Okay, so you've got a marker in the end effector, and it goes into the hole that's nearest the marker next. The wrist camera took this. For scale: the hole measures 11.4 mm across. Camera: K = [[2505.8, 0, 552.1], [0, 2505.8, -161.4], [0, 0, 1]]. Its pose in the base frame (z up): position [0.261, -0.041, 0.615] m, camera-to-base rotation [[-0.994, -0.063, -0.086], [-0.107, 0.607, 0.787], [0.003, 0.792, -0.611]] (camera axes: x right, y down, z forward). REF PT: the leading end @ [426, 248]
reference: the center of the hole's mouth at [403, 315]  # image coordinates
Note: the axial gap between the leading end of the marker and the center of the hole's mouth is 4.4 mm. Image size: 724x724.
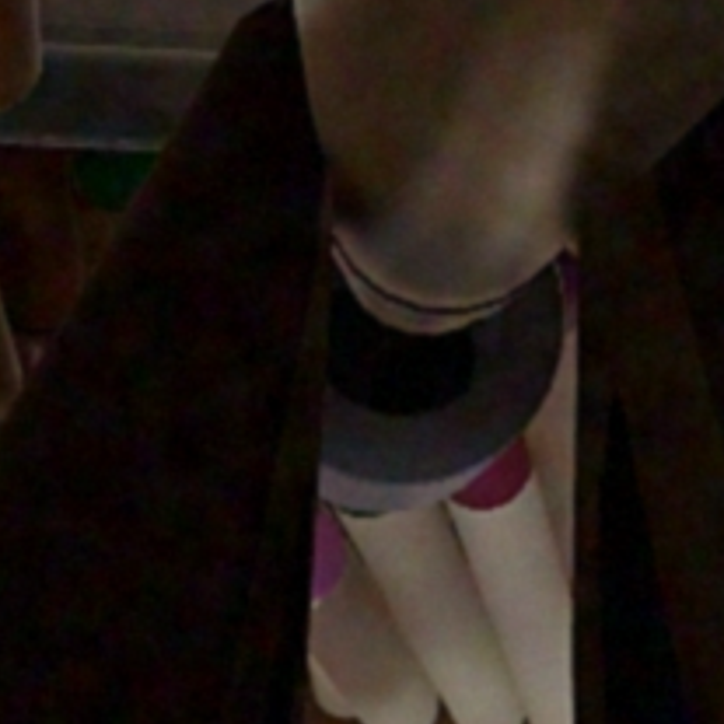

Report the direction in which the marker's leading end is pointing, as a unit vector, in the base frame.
[-0.03, 0.91, -0.41]

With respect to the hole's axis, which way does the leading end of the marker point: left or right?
right

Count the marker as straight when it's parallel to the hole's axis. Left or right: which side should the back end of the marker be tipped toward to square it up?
Right

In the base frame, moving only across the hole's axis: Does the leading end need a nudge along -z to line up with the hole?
no

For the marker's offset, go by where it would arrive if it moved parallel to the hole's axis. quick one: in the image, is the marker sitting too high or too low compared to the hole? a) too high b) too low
a

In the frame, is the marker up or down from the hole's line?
It's up from the line in the frame.

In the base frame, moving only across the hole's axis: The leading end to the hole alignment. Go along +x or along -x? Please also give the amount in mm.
1 mm +x

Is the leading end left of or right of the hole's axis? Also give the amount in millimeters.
1 mm right

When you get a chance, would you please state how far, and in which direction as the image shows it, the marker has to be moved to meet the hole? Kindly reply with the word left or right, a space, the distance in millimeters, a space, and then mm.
left 1 mm

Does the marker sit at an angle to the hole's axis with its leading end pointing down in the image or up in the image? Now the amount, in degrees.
5° up

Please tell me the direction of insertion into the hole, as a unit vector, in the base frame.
[0.00, 0.94, -0.33]

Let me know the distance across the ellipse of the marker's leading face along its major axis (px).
173

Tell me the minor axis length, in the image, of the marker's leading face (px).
168

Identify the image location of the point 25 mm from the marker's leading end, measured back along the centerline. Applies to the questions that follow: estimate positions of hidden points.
[439, 210]

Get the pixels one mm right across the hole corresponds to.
17.1

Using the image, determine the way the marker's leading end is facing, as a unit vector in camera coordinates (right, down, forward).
[-0.07, 0.23, 0.97]

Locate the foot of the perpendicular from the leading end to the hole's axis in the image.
[406, 306]

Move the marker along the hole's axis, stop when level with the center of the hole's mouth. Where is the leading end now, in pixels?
[422, 259]

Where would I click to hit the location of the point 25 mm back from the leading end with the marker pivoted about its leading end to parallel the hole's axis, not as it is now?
[455, 167]
